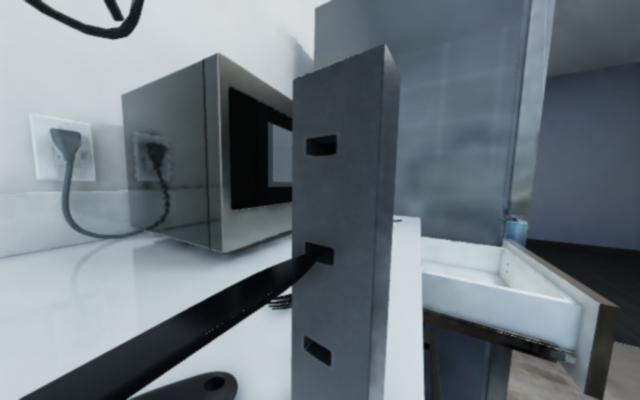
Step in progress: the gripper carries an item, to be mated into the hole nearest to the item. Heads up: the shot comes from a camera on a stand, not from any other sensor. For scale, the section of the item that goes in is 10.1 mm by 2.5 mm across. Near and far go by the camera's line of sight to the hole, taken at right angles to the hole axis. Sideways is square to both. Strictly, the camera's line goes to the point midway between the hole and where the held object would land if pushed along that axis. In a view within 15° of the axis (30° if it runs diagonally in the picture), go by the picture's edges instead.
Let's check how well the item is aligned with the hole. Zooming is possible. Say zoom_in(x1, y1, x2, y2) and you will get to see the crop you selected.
zoom_in(210, 190, 350, 330)
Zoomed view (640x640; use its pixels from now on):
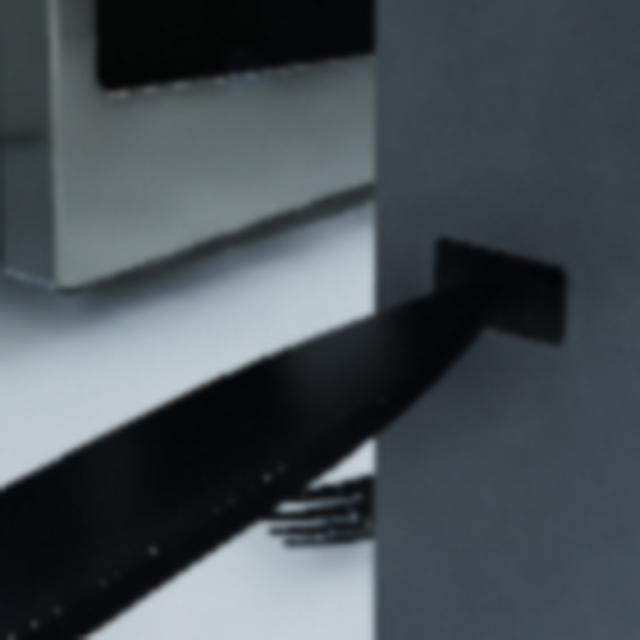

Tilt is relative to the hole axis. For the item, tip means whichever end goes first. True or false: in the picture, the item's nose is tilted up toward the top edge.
True

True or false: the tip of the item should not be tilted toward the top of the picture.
True

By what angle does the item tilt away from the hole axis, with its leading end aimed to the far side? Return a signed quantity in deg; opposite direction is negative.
4

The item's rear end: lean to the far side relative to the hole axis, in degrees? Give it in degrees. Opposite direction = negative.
-4

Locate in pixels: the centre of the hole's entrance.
x=496, y=290

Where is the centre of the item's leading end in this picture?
x=487, y=293

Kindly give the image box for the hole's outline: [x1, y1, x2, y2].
[434, 235, 566, 351]

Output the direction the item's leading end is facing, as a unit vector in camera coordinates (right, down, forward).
[0.50, -0.07, 0.86]

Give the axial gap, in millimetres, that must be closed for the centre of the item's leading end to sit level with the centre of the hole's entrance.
1.7 mm

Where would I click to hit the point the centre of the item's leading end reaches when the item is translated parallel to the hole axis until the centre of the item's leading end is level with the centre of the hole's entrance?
x=498, y=288
